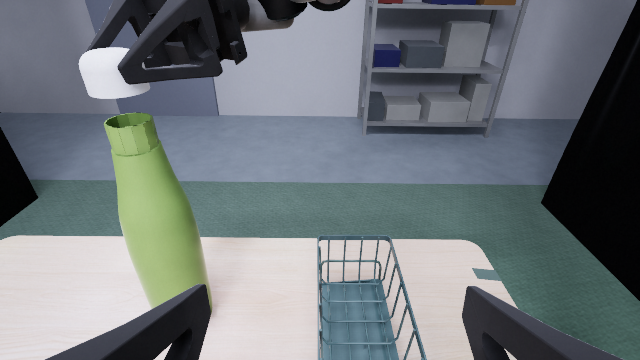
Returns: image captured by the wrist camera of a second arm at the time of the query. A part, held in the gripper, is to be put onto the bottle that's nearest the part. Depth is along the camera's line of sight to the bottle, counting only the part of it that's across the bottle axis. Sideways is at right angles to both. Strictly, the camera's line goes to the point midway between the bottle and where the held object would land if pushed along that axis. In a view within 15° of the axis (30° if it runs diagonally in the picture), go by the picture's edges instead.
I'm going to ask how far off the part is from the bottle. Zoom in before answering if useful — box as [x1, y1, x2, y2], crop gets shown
[50, 30, 180, 160]
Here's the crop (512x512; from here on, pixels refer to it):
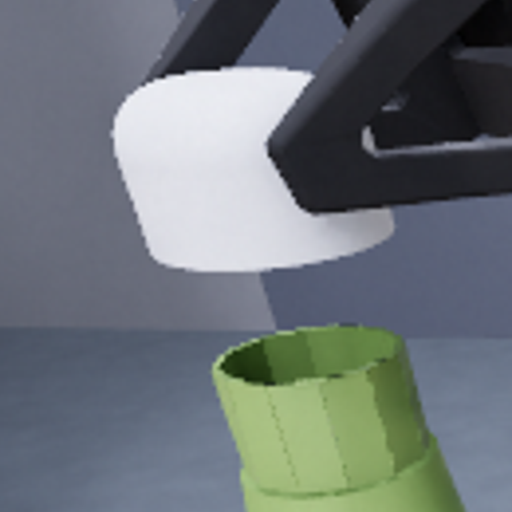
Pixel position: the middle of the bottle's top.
(310, 353)
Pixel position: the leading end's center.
(277, 239)
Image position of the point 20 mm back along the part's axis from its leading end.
(246, 136)
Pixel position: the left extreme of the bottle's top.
(210, 369)
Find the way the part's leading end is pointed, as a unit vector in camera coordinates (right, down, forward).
[-0.01, 0.86, 0.51]
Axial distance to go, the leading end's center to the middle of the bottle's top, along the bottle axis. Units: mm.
27.1 mm
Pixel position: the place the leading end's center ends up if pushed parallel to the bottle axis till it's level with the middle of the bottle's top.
(315, 366)
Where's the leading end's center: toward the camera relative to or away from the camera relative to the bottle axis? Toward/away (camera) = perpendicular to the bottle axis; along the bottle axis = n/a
toward
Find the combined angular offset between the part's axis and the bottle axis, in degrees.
0
